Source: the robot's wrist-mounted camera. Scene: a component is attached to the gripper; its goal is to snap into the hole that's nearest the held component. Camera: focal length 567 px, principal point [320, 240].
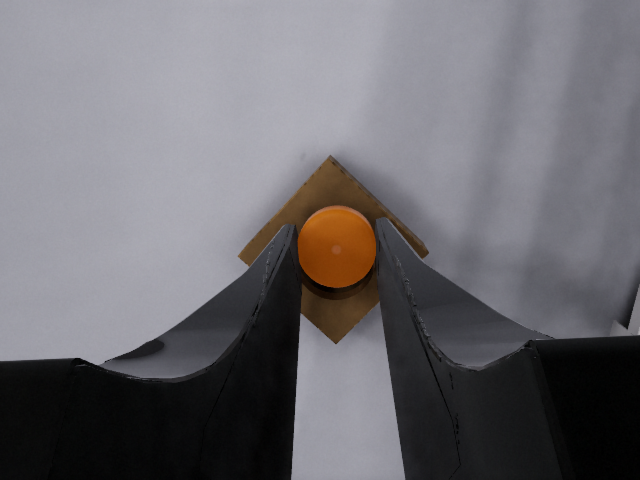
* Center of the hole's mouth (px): [335, 262]
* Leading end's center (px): [337, 243]
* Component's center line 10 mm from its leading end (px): [336, 249]
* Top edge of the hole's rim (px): [335, 222]
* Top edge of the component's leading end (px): [337, 205]
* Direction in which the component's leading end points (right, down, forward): [0.06, -0.15, 0.99]
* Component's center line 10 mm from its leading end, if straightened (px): [336, 251]
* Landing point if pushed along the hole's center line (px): [337, 239]
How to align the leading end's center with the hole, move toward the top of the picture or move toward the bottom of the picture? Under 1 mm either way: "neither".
Down
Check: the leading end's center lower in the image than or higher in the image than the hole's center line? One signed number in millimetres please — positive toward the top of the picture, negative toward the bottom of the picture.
6.6
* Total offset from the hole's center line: 6.7 mm
